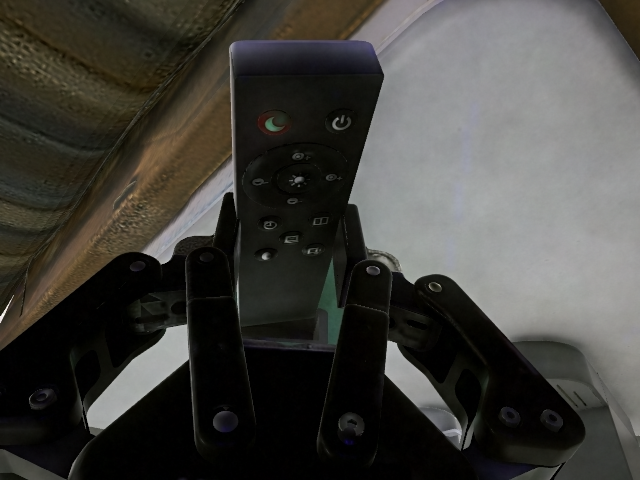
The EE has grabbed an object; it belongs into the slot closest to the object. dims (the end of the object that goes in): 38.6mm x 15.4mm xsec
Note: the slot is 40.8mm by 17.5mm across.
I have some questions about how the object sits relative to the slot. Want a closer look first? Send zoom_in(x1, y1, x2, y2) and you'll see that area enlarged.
zoom_in(110, 50, 440, 380)
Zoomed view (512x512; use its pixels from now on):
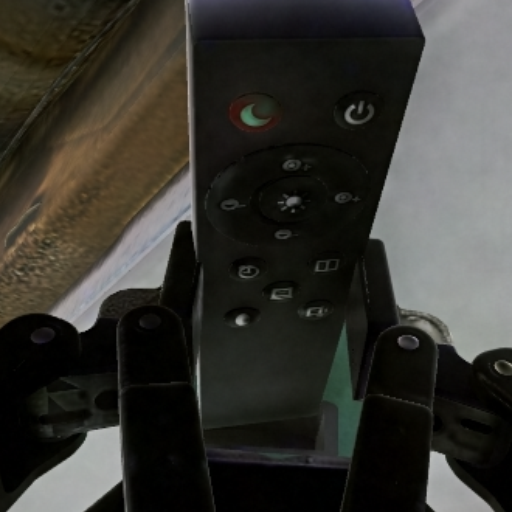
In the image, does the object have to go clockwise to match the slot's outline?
Yes.
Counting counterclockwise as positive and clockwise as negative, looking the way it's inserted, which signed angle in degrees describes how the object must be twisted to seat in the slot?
-11°
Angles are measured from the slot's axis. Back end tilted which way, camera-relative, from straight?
Toward the camera.
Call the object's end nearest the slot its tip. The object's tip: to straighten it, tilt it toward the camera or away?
Toward, by 3°.
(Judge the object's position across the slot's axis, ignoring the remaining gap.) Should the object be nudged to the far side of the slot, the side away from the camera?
No
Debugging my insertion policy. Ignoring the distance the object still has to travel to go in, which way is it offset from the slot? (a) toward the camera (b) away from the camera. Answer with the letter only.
b
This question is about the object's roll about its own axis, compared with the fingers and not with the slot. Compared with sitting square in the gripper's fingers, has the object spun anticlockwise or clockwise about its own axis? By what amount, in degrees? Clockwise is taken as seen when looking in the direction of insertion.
Anticlockwise, 12°
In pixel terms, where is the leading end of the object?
(257, 402)
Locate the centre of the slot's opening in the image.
(263, 422)
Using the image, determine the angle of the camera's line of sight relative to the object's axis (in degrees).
25°
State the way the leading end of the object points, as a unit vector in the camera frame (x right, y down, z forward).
[-0.13, 0.55, 0.83]
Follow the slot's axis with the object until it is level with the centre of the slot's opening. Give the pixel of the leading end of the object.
(257, 403)
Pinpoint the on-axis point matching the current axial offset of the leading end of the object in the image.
(263, 421)
